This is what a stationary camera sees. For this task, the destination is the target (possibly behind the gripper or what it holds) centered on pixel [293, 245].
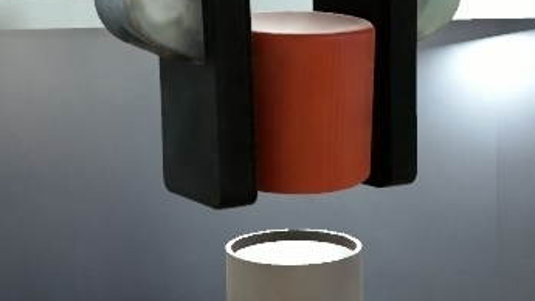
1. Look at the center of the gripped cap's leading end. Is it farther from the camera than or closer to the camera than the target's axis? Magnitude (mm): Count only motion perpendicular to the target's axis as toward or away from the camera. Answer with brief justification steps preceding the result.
Leading end at (290, 170), target at (293, 245)
Gap along the axis ≈ 14.2 mm
Pushed straight on, it lands at (292, 251)
Its miss has a component of 5.4 px closer to the camera
Scale that way ≈ 1.52 px/mm
Offset = 5.4 / 1.52 = 3.6 mm
Answer: closer, 3.6 mm

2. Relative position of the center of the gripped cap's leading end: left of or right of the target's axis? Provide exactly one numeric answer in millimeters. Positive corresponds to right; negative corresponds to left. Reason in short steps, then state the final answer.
Leading end at (290, 170), target at (293, 245)
Gap along the axis ≈ 14.2 mm
Pushed straight on, it lands at (292, 251)
Its miss has a component of 1.2 px left
Scale that way ≈ 5.78 px/mm
Offset = 1.2 / 5.78 = 0.2 mm
Answer: -0.2

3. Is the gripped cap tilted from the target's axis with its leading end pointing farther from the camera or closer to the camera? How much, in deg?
farther, 6 deg

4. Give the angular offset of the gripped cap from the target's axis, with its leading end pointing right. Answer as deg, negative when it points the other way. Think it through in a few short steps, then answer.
Leading end at (290, 170)
20 mm back along its center line: (293, 54)
If it were straight, that would be at (287, 52)
The difference has a component of 6.3 px right
At about 6.03 px/mm, that's 6.3 / 6.03 = 1.0 mm
Its rear end leans asin(1.0 / 20) = 3° that way, so its leading end points left
Answer: -3

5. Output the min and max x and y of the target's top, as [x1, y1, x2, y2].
[225, 228, 362, 264]

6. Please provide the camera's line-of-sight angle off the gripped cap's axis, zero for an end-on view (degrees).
73 deg

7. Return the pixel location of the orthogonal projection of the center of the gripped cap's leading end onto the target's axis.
(291, 166)
